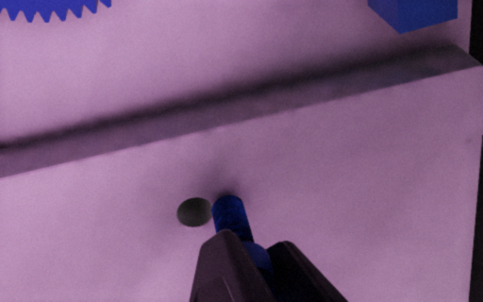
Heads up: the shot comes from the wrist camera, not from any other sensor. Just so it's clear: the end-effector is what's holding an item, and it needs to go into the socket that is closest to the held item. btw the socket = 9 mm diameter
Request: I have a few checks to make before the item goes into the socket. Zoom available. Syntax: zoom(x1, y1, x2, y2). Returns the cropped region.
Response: zoom(170, 130, 310, 270)
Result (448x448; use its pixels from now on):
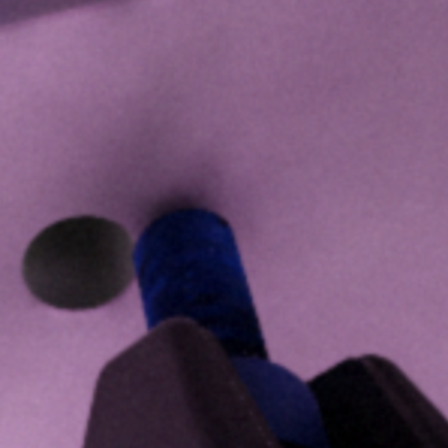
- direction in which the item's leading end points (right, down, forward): [-0.16, -0.53, 0.83]
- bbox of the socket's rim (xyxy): [24, 218, 138, 309]
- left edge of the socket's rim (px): (24, 277)
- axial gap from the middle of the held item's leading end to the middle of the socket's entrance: 1.0 mm
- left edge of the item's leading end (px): (131, 257)
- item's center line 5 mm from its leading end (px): (192, 287)
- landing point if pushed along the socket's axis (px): (181, 238)
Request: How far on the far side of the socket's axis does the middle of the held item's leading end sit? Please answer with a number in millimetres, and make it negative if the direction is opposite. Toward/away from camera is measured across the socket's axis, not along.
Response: -0.6
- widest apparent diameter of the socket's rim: 116 px
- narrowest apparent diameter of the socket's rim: 90 px
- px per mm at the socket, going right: 12.8
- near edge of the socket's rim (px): (71, 220)
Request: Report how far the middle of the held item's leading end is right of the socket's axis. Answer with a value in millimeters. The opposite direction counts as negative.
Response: 8.1
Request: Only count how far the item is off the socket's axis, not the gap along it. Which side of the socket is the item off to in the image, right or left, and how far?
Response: Right, 8.1 mm
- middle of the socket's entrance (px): (81, 265)
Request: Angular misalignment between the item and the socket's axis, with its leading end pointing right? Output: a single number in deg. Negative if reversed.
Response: 0
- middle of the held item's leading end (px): (183, 247)
